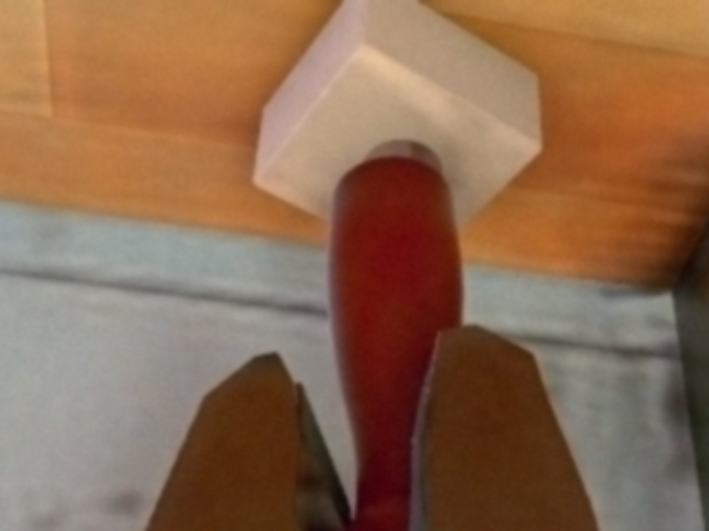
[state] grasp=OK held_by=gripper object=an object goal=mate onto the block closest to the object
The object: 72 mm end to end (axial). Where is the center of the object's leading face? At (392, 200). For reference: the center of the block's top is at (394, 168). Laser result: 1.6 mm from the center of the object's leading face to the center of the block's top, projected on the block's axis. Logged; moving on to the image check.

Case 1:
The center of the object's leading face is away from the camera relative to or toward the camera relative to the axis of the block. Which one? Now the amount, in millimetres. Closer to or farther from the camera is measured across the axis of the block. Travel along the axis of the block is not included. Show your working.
Leading end at (392, 200), block at (394, 168)
Gap along the axis ≈ 1.6 mm
Pushed straight on, it lands at (392, 192)
Its miss has a component of 24.5 px away from the camera
Scale that way ≈ 5.32 px/mm
Offset = 24.5 / 5.32 = 4.6 mm
Answer: Away, 4.6 mm
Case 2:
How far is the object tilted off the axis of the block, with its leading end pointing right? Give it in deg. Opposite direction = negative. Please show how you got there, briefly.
Leading end at (392, 200)
50 mm back along its center line: (401, 498)
If it were straight, that would be at (378, 497)
The difference has a component of 22.5 px right
At about 8.53 px/mm, that's 22.5 / 8.53 = 2.6 mm
Its tail end leans asin(2.6 / 50) = 3° that way, so its leading end points left
Answer: -3
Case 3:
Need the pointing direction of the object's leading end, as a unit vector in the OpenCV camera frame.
[-0.02, -0.81, 0.59]
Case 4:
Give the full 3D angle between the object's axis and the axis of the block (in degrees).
3 degrees
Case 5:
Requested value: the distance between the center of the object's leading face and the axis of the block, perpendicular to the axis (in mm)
4.6 mm
